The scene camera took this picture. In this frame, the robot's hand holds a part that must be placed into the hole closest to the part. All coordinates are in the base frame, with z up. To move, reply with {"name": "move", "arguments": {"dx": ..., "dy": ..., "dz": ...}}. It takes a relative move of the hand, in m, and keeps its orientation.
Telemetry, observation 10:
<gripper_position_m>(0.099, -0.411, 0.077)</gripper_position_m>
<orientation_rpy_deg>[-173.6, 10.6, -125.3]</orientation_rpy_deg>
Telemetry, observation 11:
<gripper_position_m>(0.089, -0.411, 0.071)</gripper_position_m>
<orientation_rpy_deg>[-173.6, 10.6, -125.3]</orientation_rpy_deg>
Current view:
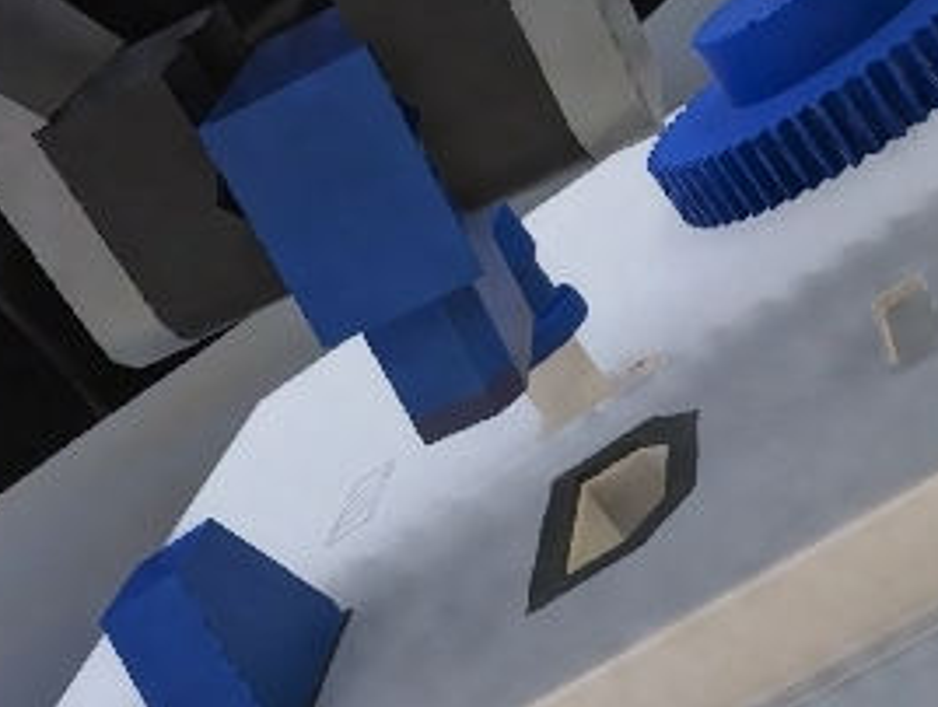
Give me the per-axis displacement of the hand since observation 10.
(-0.010, 0.000, -0.006)
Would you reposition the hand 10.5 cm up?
{"name": "move", "arguments": {"dx": 0.000, "dy": 0.000, "dz": 0.105}}
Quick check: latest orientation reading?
[-173.6, 10.6, -125.3]
